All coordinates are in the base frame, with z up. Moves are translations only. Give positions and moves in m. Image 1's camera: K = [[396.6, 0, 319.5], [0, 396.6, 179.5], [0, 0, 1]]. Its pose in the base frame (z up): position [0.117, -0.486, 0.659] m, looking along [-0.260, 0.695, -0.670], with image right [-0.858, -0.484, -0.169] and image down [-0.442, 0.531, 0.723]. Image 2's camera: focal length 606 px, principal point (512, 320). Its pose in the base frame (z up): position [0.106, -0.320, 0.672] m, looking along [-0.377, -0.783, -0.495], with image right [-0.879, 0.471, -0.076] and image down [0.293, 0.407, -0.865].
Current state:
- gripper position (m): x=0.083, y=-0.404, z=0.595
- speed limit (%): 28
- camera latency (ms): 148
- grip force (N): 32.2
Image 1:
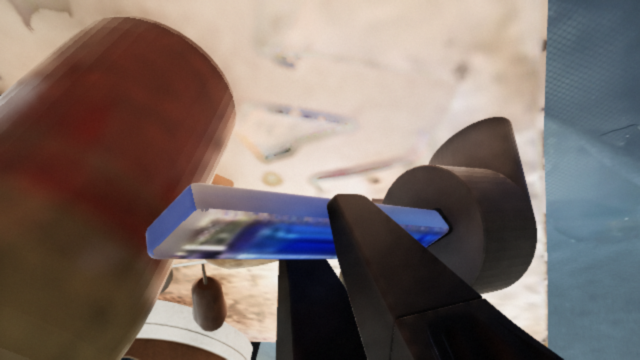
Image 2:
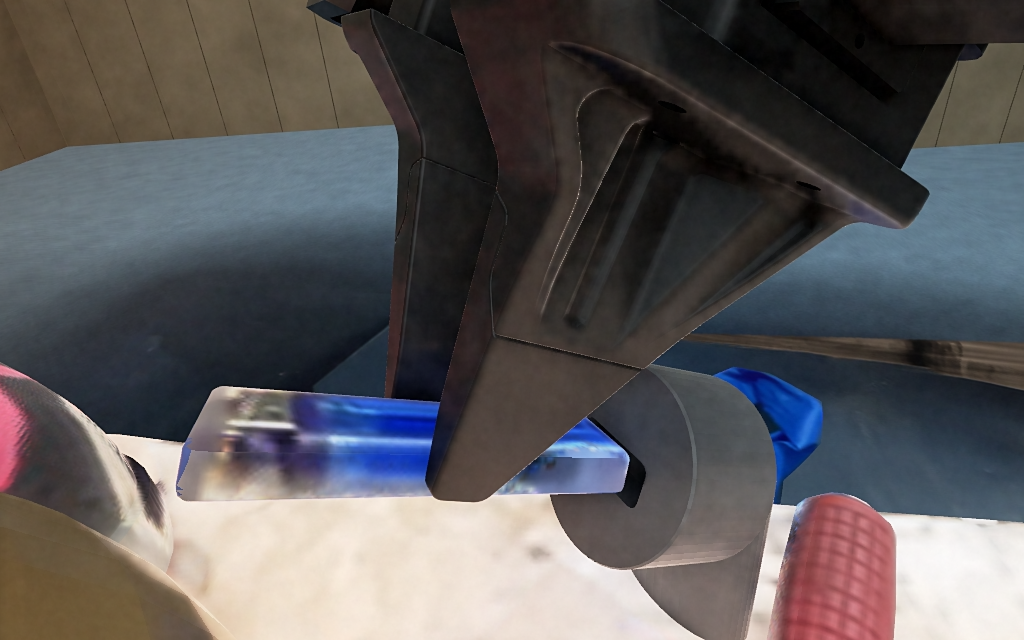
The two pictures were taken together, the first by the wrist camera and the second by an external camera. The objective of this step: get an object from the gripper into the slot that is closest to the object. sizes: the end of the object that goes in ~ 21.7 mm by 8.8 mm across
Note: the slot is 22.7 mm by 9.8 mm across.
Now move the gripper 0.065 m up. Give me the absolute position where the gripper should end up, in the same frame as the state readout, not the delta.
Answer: x=0.083, y=-0.404, z=0.660

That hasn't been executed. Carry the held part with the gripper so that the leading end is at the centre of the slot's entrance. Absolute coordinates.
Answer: x=0.082, y=-0.403, z=0.593
